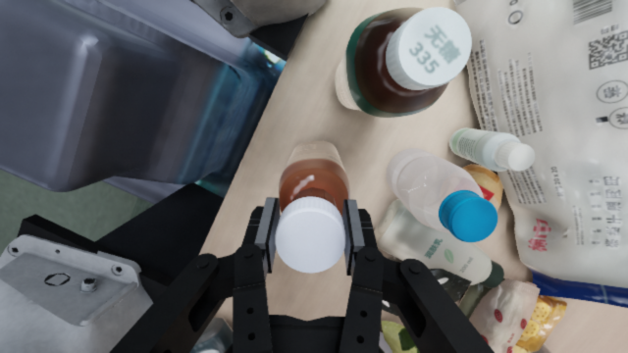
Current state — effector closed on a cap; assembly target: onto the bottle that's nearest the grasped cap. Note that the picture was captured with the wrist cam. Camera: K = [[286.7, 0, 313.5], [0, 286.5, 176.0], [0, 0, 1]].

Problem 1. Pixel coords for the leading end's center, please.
(311, 225)

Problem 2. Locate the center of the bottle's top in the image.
(313, 219)

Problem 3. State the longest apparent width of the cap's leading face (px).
64

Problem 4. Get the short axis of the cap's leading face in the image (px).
58

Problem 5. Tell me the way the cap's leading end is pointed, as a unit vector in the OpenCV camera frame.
[0.01, -0.28, 0.96]

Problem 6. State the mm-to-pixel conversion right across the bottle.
1.5

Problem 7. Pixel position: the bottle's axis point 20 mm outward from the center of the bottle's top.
(312, 233)

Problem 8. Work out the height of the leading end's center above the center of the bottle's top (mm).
13.0

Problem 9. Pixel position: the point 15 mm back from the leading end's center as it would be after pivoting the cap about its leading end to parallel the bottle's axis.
(310, 237)

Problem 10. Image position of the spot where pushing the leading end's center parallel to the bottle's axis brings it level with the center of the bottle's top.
(311, 217)
